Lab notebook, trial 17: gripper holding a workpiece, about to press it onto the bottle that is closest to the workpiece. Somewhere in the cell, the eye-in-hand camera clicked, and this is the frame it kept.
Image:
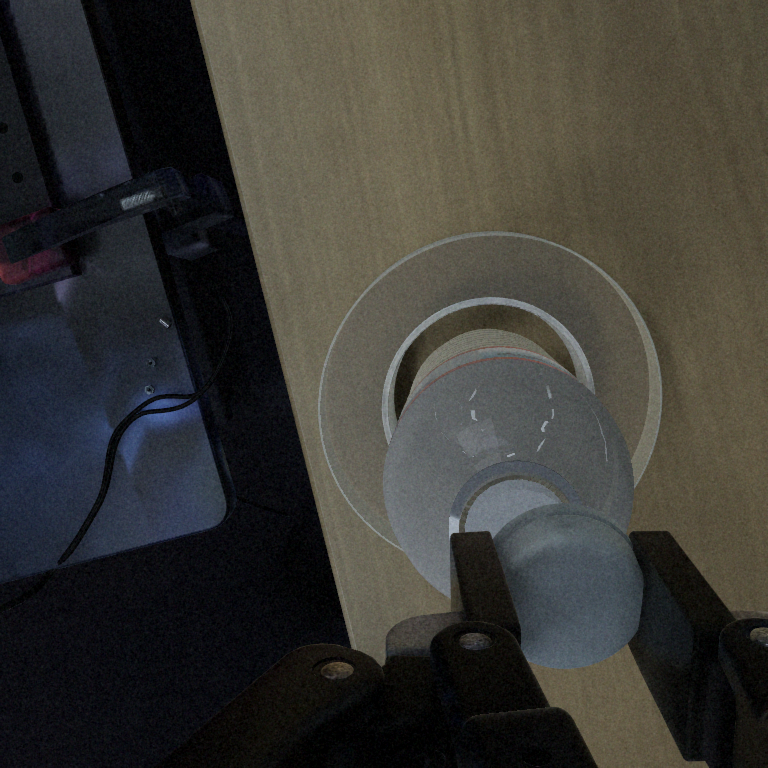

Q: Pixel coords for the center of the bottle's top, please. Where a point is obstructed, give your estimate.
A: [520, 544]

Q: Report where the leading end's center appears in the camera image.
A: [558, 570]

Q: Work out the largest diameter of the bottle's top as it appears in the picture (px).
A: 112 px

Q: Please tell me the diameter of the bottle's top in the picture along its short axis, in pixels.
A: 107 px

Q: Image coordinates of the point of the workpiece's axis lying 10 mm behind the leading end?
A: [568, 602]

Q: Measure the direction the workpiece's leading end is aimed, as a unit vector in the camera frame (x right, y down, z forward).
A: [0.00, -0.36, 0.93]

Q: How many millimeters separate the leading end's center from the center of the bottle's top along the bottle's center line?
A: 15.9 mm

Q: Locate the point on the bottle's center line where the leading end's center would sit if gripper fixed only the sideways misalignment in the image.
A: [527, 569]

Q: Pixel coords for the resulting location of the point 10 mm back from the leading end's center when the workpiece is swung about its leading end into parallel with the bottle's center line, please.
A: [564, 589]

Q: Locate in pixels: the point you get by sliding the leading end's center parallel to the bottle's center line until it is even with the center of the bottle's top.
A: [549, 544]

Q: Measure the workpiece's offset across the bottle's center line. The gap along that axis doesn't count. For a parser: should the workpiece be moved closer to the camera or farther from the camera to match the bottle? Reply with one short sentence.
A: It should be moved closer to the camera.

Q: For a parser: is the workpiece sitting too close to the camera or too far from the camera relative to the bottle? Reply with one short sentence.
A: It is too far from the camera.

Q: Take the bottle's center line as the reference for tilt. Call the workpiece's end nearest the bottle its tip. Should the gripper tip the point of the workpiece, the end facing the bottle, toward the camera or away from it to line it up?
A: Away from it

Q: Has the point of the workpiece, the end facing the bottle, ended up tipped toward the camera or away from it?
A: Toward the camera

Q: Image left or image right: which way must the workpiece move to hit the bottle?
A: Image left

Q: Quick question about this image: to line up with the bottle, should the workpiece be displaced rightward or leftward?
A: It should be displaced leftward.
